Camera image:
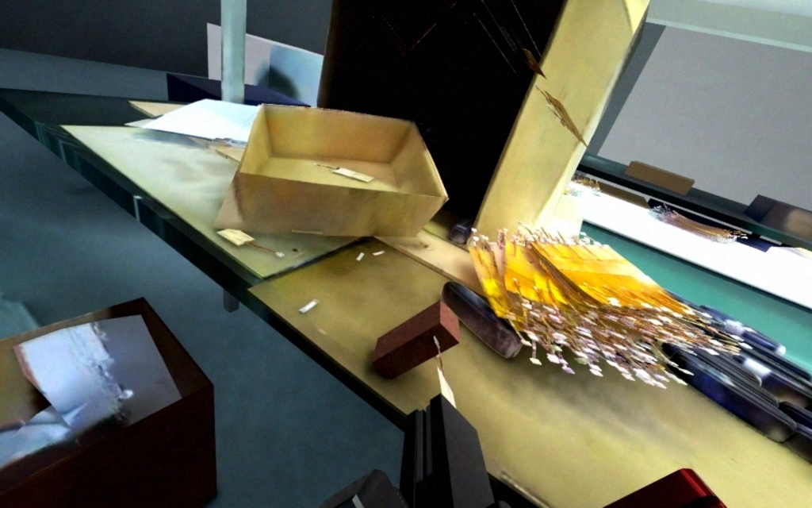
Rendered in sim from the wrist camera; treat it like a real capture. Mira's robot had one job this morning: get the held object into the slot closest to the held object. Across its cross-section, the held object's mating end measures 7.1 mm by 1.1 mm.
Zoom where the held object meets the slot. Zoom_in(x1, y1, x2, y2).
zoom_in(390, 300, 490, 400)
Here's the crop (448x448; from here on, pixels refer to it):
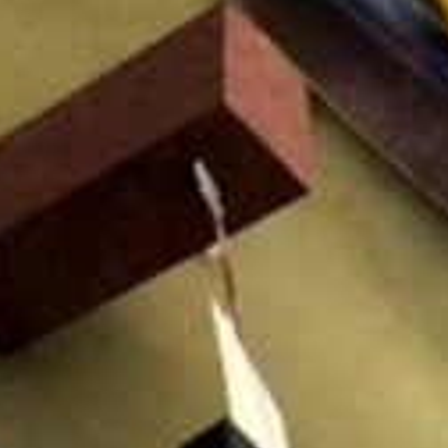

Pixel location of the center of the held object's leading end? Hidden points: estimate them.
(206, 177)

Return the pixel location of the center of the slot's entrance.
(203, 186)

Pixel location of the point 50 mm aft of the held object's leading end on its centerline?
(252, 409)

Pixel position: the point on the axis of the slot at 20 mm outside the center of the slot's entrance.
(200, 279)

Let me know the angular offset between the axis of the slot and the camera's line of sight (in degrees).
42°

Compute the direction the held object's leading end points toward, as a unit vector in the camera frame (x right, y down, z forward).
[-0.03, -0.35, 0.94]

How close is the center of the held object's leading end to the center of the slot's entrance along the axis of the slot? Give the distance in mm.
1.1 mm

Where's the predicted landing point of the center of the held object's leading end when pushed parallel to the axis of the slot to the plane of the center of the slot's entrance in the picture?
(206, 173)

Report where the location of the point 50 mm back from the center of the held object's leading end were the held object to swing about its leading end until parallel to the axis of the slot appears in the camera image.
(198, 442)

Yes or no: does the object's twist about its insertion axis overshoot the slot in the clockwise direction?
Yes

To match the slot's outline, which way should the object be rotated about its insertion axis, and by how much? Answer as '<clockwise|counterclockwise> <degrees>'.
counterclockwise 14

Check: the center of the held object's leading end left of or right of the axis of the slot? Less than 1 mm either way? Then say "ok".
ok

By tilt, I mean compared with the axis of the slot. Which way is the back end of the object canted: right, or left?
It's canted right.

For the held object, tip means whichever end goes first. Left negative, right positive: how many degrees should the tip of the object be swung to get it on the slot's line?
8°

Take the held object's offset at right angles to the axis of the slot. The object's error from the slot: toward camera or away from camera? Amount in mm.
Toward camera, 2.9 mm.

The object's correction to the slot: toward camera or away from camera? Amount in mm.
Away from camera, 2.9 mm.

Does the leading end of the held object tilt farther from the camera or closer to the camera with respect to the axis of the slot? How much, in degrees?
farther, 7°
